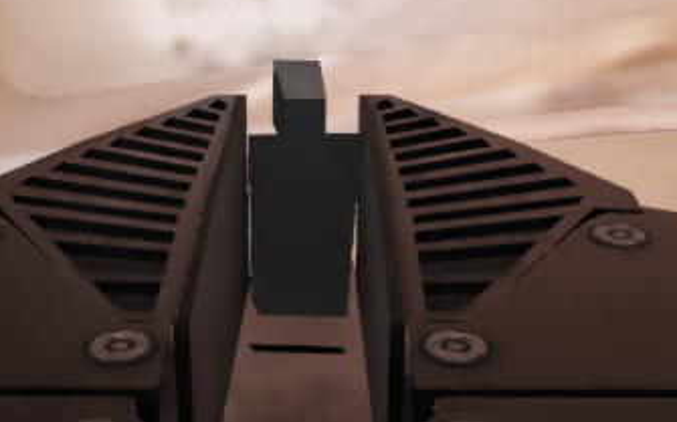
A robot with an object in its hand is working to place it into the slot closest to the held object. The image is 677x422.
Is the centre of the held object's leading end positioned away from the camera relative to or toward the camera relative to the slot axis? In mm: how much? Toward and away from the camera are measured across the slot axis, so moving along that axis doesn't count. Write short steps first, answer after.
Leading end at [300, 317], slot at [297, 349]
Gap along the axis ≈ 8.6 mm
Pushed straight in, it lands at [300, 369]
Its miss has a component of 19.7 px toward the camera
Scale that way ≈ 3.51 px/mm
Offset = 19.7 / 3.51 = 5.6 mm
Final answer: Toward, 5.6 mm

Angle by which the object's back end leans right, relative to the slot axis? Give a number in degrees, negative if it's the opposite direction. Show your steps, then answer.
Leading end at [300, 317]
30 mm back along its center line: [302, 144]
If it were straight, that would be at [299, 120]
The difference has a component of 2.4 px right
At about 7.68 px/mm, that's 2.4 / 7.68 = 0.3 mm
Its back end leans asin(0.3 / 30) = 1° that way, so its leading end points left
Final answer: +1

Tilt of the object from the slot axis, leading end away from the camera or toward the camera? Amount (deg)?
Away, 13°

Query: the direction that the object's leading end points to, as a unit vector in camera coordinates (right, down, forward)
[-0.01, 0.80, 0.60]

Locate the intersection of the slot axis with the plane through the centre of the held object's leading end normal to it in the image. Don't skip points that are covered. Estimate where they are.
[297, 299]
